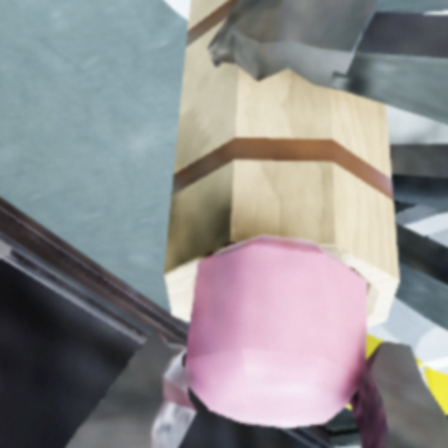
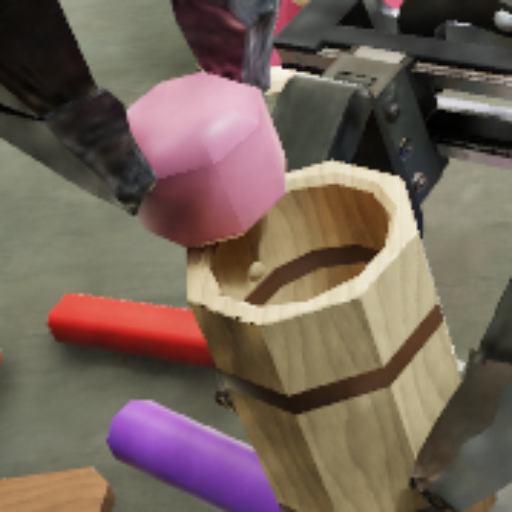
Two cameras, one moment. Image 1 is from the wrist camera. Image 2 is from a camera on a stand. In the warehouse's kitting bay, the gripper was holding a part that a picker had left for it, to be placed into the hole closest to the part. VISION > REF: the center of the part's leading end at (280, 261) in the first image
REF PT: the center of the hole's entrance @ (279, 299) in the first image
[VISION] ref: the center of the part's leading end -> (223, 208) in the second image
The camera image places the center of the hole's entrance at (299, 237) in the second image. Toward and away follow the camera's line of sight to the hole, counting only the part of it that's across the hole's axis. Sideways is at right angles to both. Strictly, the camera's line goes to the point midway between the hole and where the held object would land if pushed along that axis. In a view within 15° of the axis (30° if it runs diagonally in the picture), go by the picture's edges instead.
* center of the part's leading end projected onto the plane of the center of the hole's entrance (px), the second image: (226, 216)
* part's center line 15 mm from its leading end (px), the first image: (274, 347)
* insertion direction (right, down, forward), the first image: [0.04, -0.84, 0.54]
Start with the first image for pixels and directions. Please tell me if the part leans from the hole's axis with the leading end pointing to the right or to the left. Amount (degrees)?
3.5° right
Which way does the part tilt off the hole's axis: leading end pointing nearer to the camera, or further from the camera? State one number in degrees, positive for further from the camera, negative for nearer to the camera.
-2.5
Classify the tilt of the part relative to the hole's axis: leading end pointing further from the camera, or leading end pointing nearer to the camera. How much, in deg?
2.5° nearer
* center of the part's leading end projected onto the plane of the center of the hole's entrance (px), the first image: (280, 251)
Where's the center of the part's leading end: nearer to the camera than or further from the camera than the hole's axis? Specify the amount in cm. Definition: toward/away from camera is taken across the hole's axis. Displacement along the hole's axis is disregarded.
1.84 cm nearer
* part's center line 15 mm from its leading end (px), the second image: (196, 148)
